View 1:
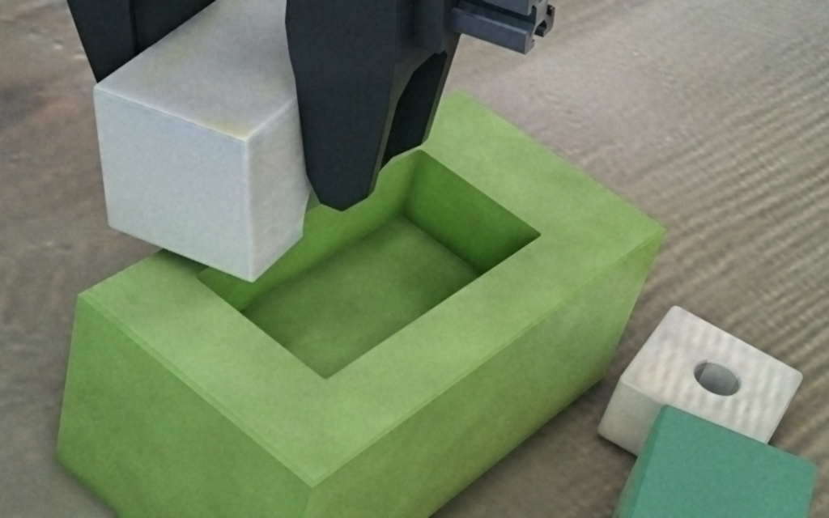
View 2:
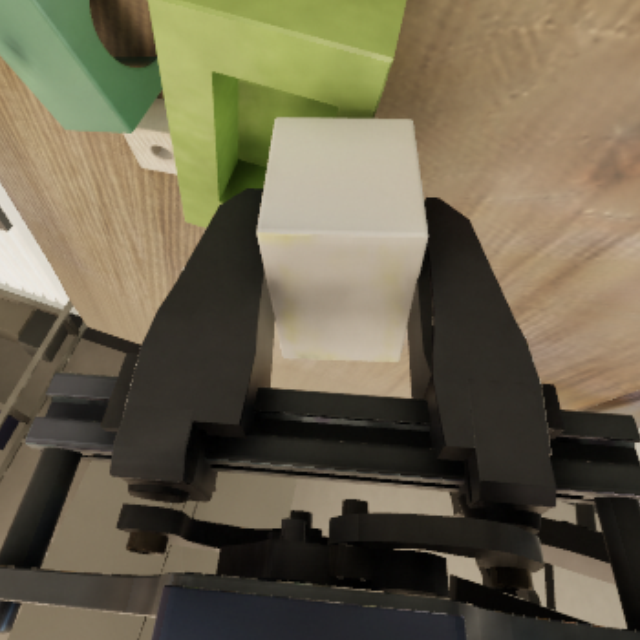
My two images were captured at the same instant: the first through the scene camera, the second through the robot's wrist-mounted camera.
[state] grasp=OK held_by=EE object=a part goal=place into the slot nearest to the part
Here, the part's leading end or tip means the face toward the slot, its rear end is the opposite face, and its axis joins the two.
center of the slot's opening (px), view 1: (376, 254)
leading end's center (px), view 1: (279, 169)
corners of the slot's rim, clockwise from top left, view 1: (193, 275), (419, 148), (542, 234), (325, 380)
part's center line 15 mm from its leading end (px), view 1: (277, 98)
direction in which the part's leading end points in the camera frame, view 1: [-0.02, 0.80, 0.61]
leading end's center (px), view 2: (342, 197)
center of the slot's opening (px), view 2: (268, 162)
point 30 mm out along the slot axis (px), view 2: (226, 265)
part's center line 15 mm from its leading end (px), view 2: (342, 251)
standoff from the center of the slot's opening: 6.1 mm
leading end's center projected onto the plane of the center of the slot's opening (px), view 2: (347, 178)
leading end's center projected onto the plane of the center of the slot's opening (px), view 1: (273, 195)

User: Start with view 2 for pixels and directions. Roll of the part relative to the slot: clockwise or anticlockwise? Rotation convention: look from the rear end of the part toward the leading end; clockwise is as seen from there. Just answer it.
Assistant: anticlockwise

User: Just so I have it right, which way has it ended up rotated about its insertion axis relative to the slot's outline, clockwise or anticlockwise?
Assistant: Anticlockwise

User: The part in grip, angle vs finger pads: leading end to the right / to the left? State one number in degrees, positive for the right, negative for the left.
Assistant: -2

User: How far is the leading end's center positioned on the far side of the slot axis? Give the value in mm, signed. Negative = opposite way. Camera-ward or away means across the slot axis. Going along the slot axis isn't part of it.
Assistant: -5.2

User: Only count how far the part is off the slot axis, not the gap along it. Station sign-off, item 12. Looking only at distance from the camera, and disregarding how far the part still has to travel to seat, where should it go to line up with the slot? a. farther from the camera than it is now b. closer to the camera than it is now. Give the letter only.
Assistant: a

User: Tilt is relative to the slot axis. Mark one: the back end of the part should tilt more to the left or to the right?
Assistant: left

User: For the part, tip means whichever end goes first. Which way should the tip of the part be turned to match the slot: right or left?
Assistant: Right

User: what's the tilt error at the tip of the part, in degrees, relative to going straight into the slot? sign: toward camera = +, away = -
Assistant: -6°

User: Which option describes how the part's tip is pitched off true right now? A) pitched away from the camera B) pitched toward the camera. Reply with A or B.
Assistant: A

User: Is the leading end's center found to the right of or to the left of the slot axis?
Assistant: right

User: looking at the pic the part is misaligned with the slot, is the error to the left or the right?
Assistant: to the right
